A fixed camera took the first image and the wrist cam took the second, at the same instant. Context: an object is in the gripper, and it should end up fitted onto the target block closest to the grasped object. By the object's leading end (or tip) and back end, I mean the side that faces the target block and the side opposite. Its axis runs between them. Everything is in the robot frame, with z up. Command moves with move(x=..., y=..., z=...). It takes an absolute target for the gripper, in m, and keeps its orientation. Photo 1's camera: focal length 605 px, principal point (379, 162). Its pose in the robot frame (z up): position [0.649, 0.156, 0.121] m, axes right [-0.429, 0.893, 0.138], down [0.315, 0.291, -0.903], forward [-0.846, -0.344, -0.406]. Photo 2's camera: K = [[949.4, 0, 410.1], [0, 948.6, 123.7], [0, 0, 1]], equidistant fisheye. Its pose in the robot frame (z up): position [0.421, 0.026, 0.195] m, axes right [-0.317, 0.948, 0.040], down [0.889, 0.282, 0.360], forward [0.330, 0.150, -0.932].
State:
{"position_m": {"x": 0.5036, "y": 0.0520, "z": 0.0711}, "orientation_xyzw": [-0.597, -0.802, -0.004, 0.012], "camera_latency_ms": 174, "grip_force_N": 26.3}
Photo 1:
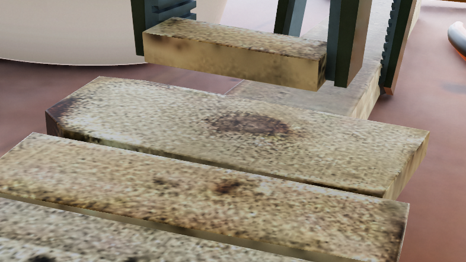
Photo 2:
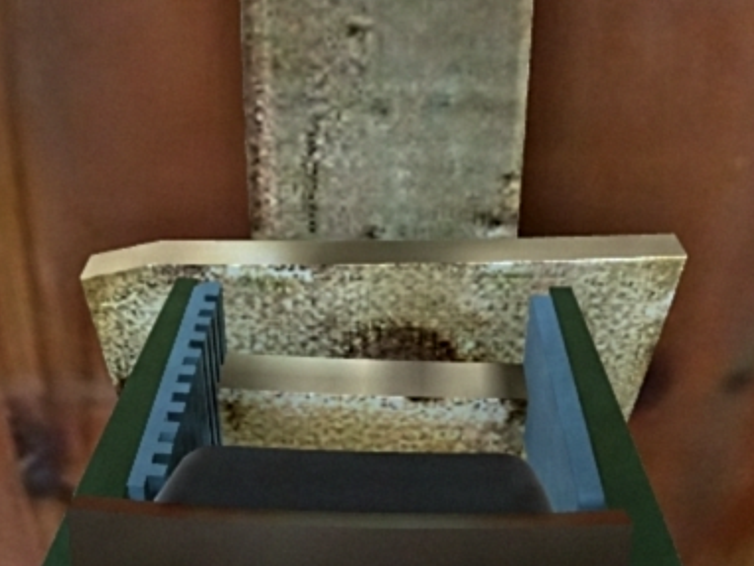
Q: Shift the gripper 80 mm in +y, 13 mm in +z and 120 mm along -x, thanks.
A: move(x=0.3836, y=0.1320, z=0.0841)
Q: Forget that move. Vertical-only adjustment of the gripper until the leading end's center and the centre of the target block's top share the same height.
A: move(x=0.5036, y=0.0520, z=0.0562)
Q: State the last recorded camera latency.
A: 174 ms
